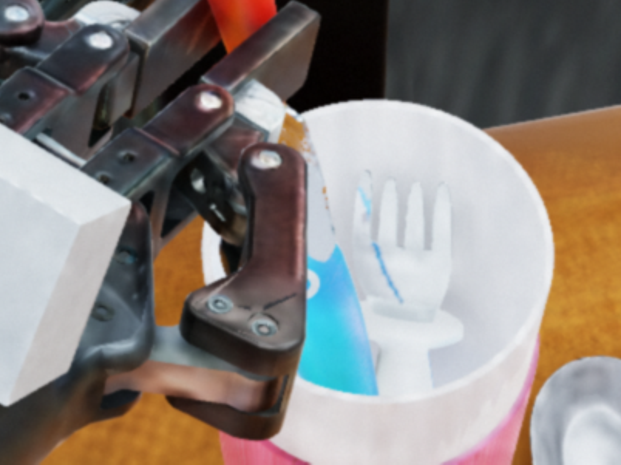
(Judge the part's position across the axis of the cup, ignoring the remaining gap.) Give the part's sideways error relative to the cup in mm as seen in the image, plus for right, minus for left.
-16 mm
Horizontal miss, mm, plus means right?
-16 mm
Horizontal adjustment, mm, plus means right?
16 mm
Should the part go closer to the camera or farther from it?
Farther
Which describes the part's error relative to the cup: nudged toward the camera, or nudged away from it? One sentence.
It's nudged toward the camera.
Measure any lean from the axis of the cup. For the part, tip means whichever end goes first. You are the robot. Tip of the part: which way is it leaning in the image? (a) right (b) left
a
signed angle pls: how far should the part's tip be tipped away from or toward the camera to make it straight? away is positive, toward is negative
-11°
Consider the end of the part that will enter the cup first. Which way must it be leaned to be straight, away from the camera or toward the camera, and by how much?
Toward the camera, 11°
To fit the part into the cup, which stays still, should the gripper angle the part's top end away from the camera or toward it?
Angle the top end 11 degrees away from the camera.
